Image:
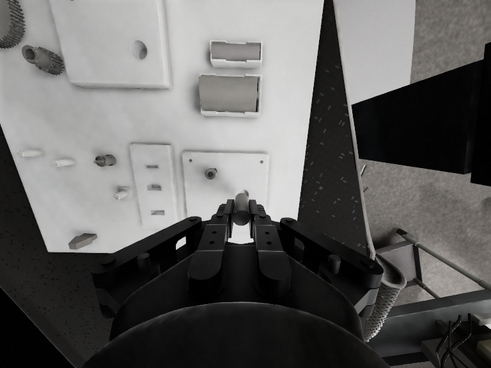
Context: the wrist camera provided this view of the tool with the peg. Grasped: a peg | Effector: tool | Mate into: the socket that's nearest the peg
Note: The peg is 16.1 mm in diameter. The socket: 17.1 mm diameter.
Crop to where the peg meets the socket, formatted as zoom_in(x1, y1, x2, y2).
zoom_in(190, 150, 290, 250)
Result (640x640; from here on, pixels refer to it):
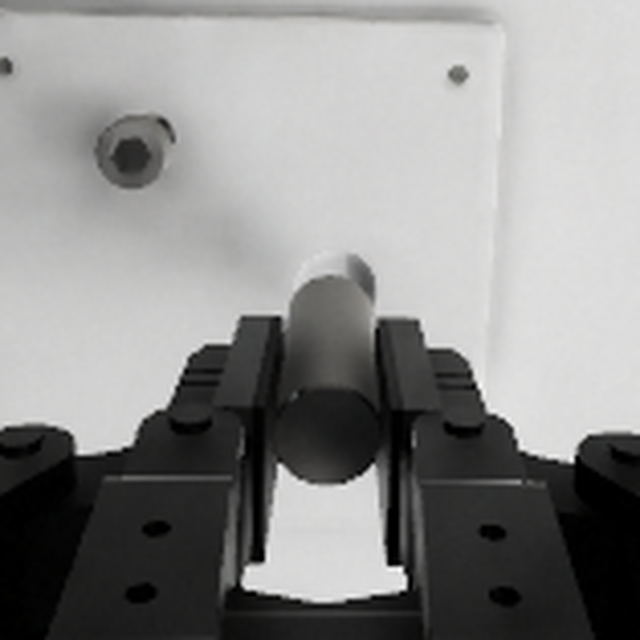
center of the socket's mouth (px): (335, 290)
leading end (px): (330, 314)
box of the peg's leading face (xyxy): [288, 274, 372, 353]
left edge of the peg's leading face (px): (288, 312)
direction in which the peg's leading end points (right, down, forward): [-0.01, -0.26, 0.97]

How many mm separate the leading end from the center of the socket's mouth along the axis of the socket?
Can't tell exactly at this size: roughly 10 to 32 mm. A closer look would settle it.
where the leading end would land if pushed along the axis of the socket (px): (332, 279)
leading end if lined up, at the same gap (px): (333, 326)

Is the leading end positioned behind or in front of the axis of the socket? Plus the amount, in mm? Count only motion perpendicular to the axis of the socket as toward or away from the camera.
in front, 2.3 mm
